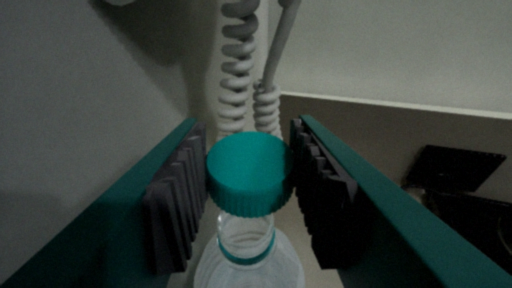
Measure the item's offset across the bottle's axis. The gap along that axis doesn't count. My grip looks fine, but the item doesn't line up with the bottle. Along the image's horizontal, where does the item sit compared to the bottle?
To the right of it.
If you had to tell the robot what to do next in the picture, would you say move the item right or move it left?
I'd say move it left.
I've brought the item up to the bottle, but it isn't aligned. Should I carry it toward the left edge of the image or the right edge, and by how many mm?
The left edge, 3.4 mm
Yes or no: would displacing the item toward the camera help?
No
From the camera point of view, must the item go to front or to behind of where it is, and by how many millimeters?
To behind, 5.4 mm
